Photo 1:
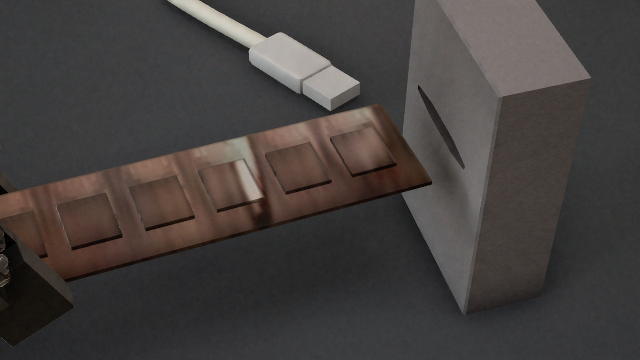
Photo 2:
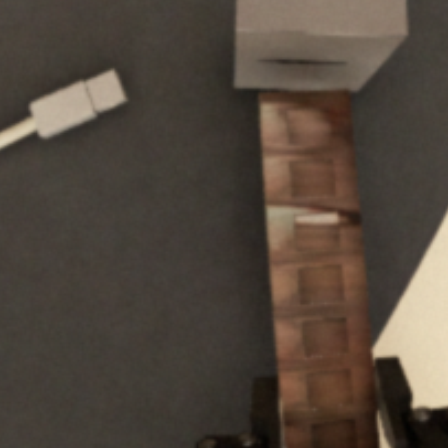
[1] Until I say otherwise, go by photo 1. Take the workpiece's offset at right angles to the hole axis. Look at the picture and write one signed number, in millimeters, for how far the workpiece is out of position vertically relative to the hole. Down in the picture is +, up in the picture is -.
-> +2.0 mm

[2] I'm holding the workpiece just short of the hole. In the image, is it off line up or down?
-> down

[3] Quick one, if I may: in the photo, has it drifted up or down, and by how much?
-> Down, 2.0 mm

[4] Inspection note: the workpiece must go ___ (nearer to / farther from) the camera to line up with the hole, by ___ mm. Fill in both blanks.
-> Nearer to, 1.6 mm

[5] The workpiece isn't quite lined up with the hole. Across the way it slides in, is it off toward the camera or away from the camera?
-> away

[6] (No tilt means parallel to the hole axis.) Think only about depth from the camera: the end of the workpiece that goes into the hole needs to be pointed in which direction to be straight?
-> Toward the camera

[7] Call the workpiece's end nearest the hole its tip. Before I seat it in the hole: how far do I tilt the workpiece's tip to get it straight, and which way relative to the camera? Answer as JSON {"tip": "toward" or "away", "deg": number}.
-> {"tip": "toward", "deg": 4}

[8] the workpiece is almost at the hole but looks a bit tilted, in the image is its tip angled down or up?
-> its tip is angled up.
